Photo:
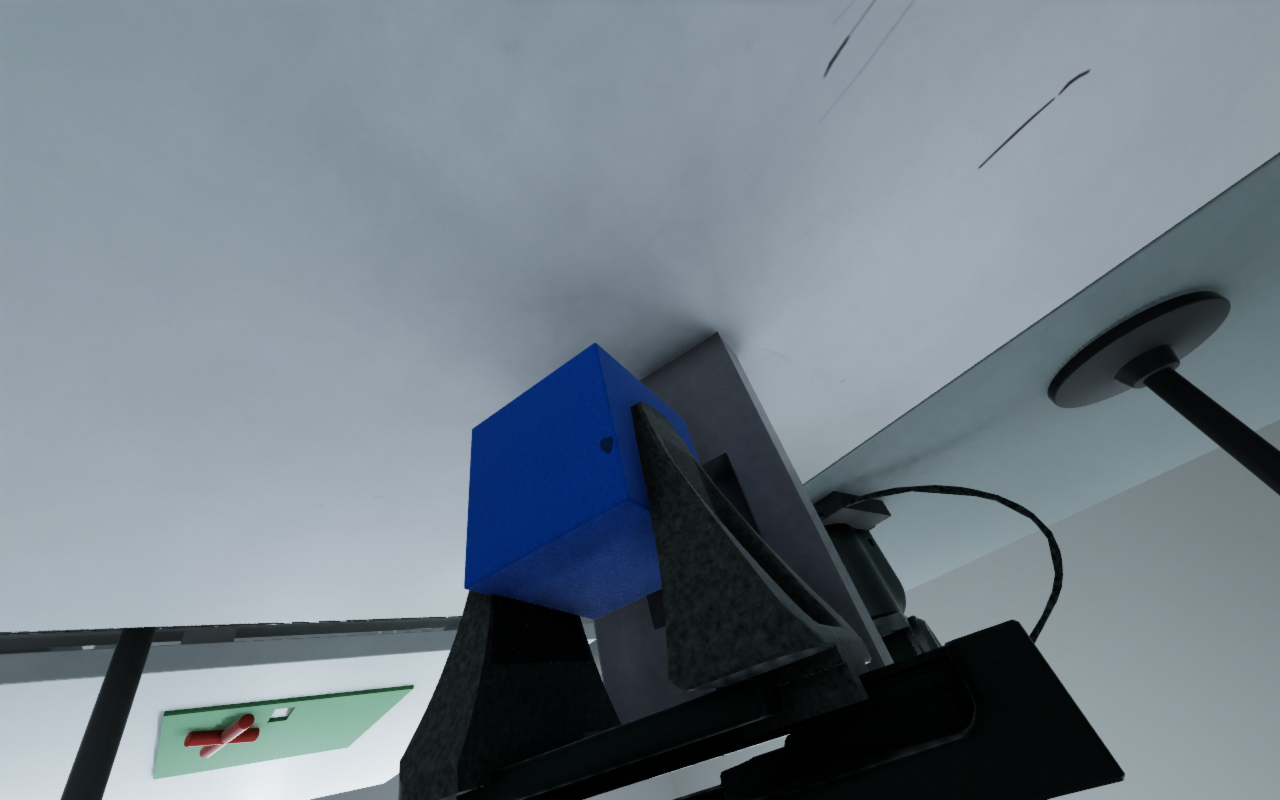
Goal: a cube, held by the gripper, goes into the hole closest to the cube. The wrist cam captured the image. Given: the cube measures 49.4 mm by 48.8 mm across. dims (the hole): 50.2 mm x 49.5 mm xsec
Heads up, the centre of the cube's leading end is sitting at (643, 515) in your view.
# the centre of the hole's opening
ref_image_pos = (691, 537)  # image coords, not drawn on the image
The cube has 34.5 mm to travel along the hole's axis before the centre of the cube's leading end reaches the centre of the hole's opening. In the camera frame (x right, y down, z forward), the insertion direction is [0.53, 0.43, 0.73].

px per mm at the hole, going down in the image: 2.7
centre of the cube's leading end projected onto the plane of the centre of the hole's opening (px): (691, 538)

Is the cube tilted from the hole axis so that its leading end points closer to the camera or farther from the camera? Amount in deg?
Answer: closer, 3 degrees
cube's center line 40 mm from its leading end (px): (559, 470)
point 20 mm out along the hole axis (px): (665, 524)

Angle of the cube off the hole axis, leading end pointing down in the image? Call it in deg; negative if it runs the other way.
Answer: 1

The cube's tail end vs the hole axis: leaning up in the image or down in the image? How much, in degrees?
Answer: up, 1 degree
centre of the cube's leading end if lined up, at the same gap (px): (643, 513)
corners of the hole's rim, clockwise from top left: (625, 506), (726, 452), (778, 577), (654, 630)
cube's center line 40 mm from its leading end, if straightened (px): (562, 476)
